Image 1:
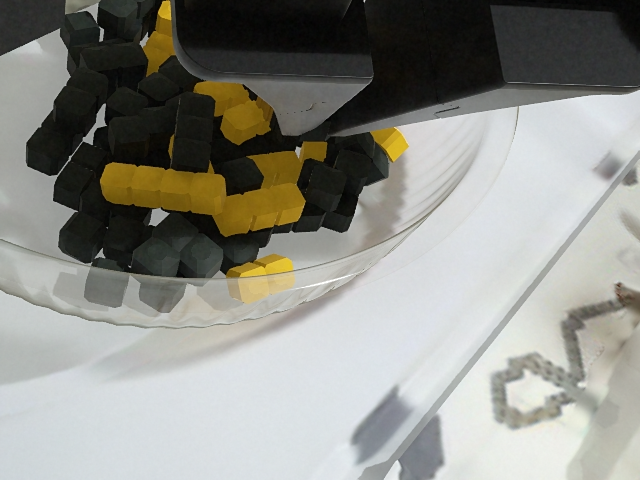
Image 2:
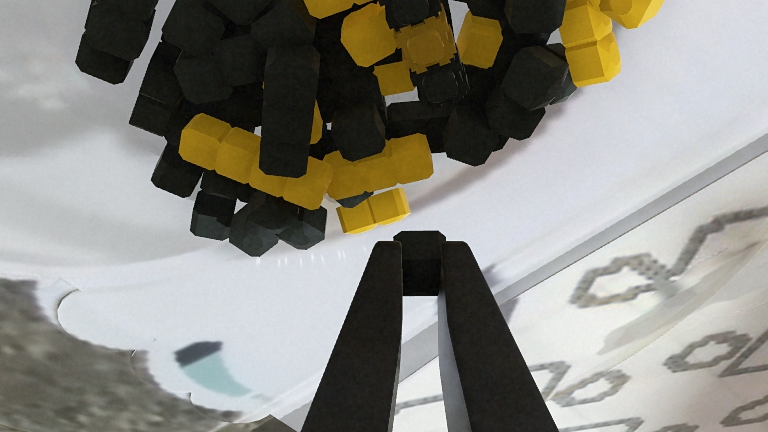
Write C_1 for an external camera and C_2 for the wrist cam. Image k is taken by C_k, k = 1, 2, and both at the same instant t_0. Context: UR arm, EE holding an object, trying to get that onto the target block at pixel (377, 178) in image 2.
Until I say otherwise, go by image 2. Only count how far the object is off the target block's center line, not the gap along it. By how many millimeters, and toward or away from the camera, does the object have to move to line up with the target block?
2.1 mm away from the camera.
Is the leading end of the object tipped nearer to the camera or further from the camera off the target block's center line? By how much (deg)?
0 degrees
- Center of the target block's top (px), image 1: (262, 199)
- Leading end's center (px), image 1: (308, 127)
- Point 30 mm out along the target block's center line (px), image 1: (289, 108)
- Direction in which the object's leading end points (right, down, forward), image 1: [-0.21, 0.60, 0.77]
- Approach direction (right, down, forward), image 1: [-0.24, 0.61, 0.76]
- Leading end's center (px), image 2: (419, 249)
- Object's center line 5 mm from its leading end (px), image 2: (420, 271)
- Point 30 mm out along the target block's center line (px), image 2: (380, 296)
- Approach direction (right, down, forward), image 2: [-0.02, -0.66, 0.75]
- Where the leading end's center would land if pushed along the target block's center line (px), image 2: (411, 167)
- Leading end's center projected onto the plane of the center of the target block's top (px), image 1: (287, 191)
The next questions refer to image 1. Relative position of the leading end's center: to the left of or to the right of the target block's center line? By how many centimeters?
0.51 cm right
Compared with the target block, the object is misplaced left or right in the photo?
Right
